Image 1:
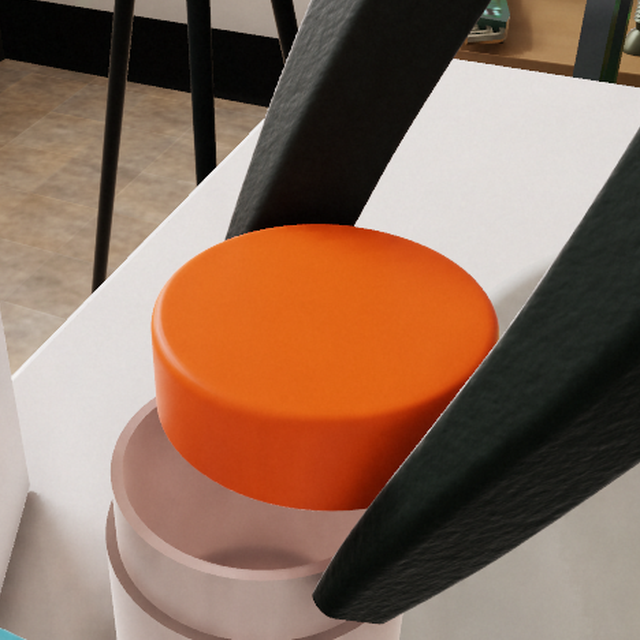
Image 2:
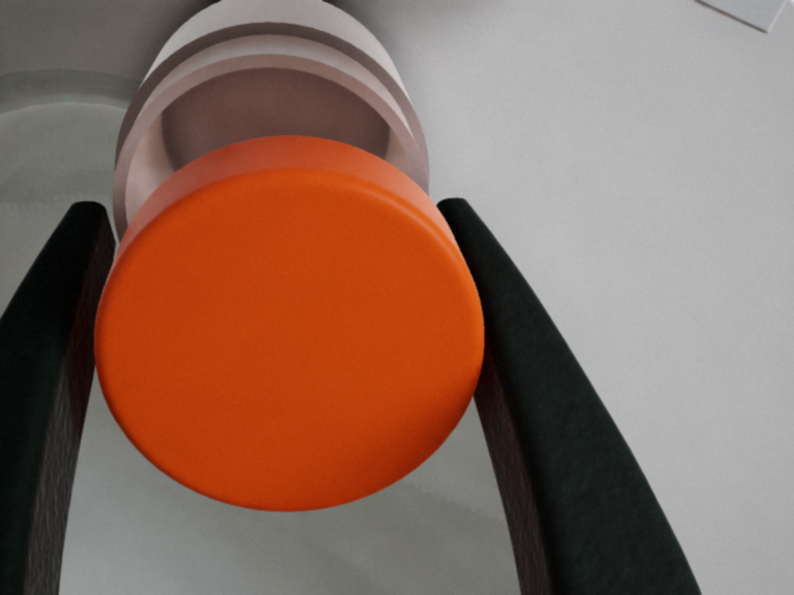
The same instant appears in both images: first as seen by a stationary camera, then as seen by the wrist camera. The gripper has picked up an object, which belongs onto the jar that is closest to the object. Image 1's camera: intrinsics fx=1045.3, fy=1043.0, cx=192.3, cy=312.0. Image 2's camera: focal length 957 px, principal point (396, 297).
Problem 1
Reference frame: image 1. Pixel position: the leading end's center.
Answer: (319, 392)

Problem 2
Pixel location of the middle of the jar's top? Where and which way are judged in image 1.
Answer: (258, 462)

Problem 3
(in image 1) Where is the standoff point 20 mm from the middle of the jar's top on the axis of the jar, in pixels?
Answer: (259, 371)

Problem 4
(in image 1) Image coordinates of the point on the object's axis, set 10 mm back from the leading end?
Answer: (321, 345)

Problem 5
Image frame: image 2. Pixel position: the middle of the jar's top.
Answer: (273, 212)

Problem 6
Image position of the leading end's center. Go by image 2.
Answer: (291, 305)

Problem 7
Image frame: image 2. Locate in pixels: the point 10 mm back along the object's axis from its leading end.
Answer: (293, 335)

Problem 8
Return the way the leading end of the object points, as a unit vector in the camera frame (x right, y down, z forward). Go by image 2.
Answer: [-0.12, -0.43, 0.89]

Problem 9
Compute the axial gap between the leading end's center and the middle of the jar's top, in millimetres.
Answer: 10.1

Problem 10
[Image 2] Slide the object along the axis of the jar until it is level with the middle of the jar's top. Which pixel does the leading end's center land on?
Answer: (291, 278)

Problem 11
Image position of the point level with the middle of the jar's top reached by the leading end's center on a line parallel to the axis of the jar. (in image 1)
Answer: (316, 436)

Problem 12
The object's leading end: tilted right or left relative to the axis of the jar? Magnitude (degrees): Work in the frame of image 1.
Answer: 0.7° right

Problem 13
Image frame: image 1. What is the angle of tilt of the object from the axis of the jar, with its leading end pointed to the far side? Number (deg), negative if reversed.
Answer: -0.8

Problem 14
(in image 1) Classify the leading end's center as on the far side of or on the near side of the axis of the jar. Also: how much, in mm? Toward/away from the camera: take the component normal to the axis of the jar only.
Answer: 7.0 mm to the far side

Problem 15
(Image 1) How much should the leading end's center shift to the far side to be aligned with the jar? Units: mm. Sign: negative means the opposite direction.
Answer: -7.0

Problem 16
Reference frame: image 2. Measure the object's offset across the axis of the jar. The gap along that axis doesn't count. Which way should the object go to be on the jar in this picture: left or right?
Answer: left

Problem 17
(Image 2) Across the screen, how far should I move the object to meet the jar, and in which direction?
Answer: 3.1 mm to the left

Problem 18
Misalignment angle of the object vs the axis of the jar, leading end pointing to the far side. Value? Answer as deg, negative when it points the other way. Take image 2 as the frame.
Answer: 0.3
